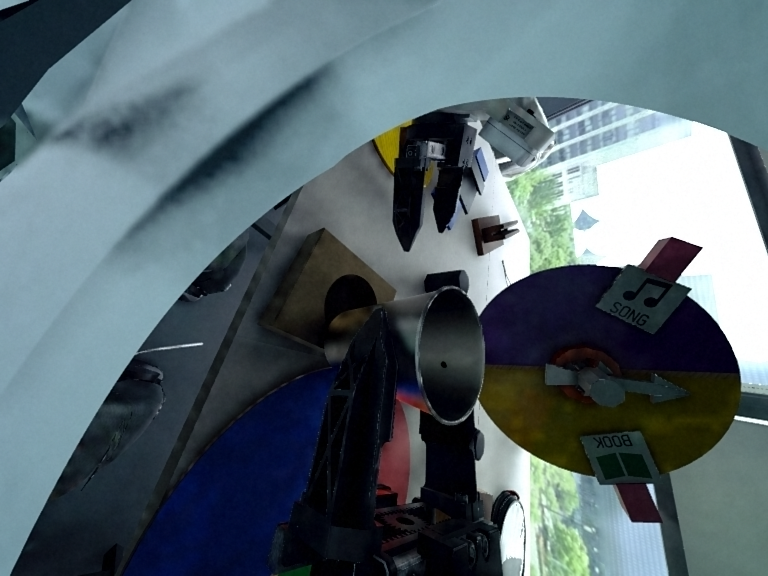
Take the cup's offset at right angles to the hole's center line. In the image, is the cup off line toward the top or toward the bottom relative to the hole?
Toward the bottom
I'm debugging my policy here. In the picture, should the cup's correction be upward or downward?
Upward
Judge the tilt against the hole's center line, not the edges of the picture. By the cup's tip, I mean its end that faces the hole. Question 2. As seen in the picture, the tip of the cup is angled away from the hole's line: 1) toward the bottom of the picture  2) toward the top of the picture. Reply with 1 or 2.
1
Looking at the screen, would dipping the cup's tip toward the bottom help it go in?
No
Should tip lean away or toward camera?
toward
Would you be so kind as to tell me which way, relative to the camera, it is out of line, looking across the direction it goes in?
Toward the camera
